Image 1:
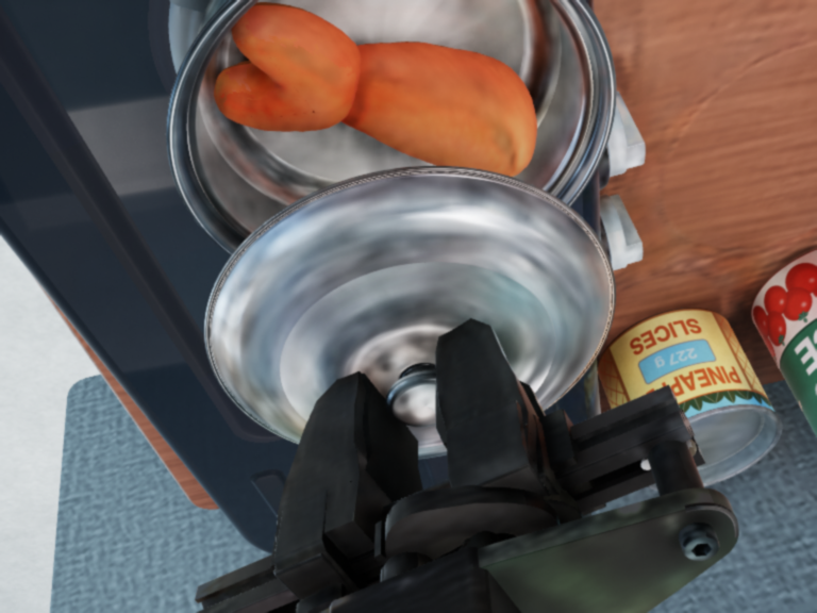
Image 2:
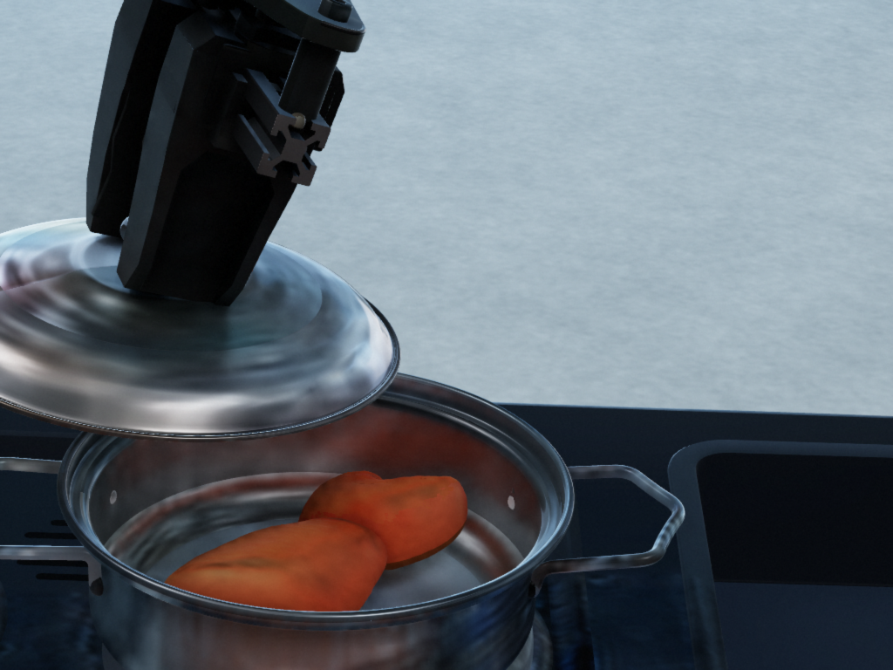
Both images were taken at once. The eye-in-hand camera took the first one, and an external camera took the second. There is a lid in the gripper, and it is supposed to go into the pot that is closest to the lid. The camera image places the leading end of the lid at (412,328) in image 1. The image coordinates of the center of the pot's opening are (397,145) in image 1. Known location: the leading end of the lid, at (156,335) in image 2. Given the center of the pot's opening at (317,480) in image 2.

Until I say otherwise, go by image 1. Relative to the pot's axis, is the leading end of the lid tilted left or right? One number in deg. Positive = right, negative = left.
2.3

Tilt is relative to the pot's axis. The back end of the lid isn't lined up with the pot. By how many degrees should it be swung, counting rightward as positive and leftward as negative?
+2.3°

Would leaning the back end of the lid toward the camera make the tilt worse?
Yes

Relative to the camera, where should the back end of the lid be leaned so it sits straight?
Away from the camera

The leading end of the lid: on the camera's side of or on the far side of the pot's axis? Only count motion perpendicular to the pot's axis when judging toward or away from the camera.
Far side

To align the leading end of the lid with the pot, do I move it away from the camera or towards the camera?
Towards
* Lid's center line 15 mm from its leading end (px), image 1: (421,376)
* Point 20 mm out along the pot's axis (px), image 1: (413,205)
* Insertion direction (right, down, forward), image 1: [-0.17, -0.75, 0.64]
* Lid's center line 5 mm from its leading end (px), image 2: (158,312)
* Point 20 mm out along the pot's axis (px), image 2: (319,389)
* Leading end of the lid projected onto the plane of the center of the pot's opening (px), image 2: (157,455)
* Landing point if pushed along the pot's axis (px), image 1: (394,247)

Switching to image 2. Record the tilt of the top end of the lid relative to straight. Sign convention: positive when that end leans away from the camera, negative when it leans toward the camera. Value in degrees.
1.8°

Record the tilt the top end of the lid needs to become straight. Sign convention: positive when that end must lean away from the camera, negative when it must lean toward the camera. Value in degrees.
-1.8°

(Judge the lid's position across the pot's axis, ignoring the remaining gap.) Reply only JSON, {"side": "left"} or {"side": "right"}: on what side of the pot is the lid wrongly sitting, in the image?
{"side": "left"}

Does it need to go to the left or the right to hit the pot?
right
